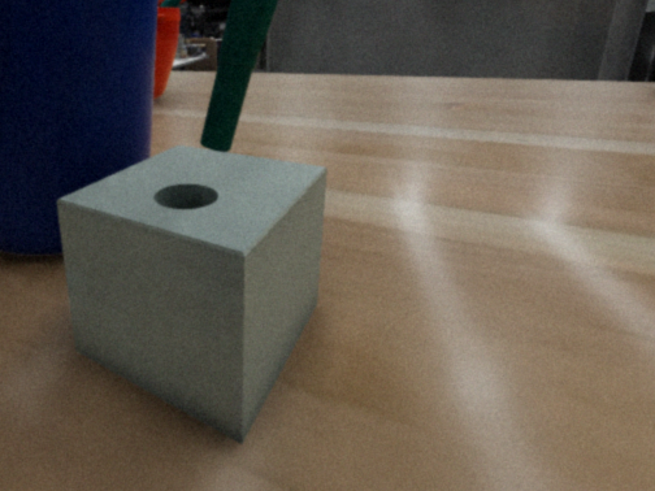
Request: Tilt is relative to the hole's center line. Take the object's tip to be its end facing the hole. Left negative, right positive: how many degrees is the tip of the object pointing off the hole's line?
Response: -15°
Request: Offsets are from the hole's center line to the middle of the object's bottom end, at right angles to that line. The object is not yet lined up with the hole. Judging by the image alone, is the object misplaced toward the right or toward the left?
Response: Toward the right
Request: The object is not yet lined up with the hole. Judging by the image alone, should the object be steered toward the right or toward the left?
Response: Toward the left
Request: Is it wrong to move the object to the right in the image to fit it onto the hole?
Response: Yes
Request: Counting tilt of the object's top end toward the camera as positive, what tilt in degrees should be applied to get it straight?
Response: 6°
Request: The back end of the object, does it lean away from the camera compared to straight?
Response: Yes
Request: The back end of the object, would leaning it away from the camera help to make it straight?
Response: No
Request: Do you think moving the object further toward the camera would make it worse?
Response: No
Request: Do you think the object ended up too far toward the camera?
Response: No
